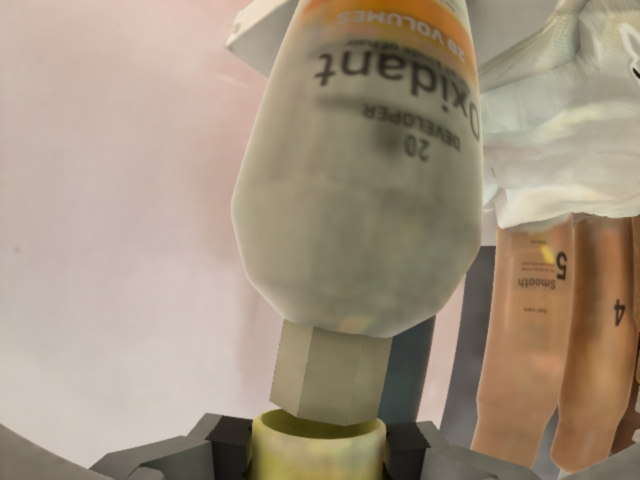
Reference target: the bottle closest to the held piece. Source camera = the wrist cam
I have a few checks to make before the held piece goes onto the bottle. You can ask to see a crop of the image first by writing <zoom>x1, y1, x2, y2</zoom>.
<zoom>200, 250, 430, 480</zoom>
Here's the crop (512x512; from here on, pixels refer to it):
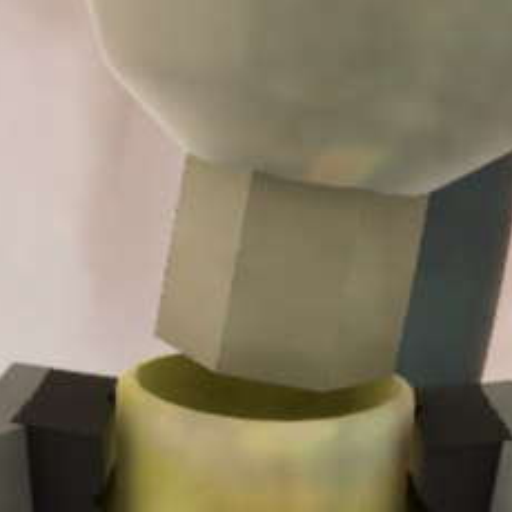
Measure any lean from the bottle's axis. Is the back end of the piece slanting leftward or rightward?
It slants rightward.
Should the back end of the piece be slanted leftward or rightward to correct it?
It should be slanted leftward.
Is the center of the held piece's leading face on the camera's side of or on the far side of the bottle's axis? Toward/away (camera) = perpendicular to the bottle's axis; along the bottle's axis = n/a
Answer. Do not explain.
Camera's side
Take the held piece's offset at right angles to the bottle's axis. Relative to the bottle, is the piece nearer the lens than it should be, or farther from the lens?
Nearer
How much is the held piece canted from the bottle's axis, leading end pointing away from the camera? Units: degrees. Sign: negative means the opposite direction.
3
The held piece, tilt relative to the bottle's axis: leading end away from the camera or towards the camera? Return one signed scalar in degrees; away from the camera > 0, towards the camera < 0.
3
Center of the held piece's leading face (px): [266, 379]
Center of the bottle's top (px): [275, 346]
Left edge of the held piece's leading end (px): [121, 366]
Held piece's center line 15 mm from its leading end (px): [260, 493]
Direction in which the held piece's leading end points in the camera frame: [0.05, -0.96, 0.28]
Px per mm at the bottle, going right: 8.7
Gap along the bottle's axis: 3.8 mm
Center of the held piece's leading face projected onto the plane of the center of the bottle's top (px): [272, 350]
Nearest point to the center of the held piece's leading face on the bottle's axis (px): [269, 375]
